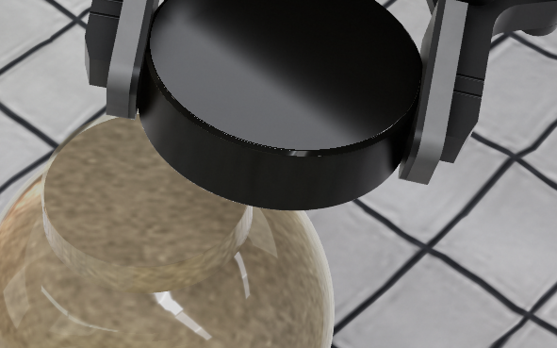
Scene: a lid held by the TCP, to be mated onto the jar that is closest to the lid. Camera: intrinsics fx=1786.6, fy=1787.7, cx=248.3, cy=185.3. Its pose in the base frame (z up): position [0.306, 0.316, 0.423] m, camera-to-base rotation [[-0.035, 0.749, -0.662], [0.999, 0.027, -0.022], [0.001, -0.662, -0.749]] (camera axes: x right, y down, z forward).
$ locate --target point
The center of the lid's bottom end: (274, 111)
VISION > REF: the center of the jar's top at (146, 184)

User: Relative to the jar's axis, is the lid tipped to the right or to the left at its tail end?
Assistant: Right
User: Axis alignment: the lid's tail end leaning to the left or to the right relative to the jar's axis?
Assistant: Right
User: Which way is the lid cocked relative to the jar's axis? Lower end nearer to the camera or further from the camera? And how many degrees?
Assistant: 3° nearer
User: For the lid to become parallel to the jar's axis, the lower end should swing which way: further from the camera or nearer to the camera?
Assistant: Further
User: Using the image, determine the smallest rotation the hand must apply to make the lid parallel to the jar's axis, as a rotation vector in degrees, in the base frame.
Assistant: [8, 3, 0]
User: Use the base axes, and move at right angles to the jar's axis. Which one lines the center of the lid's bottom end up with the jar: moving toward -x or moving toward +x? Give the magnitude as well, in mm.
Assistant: 6.5 mm -x
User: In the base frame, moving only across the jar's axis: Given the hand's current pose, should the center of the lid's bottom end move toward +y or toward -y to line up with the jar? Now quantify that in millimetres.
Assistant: 31.3 mm -y
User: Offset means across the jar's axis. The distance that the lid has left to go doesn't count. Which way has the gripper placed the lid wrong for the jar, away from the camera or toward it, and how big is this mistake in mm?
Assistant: Toward the camera, 8.6 mm.
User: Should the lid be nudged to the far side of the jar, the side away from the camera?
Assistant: Yes
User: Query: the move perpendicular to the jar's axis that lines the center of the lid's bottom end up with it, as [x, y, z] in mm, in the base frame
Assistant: [-6.5, -31.3, 0.0]
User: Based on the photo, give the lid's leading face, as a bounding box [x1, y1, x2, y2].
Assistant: [137, 21, 409, 211]
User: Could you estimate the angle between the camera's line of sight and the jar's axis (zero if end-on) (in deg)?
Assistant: 42
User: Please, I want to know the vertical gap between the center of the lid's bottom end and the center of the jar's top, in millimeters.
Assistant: 33.9
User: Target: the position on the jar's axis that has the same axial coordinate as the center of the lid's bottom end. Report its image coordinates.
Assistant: (140, 87)
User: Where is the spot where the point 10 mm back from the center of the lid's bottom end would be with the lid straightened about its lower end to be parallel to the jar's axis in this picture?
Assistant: (274, 80)
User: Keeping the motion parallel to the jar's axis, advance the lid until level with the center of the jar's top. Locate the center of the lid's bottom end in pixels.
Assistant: (272, 207)
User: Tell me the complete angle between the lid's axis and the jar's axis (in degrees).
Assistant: 8
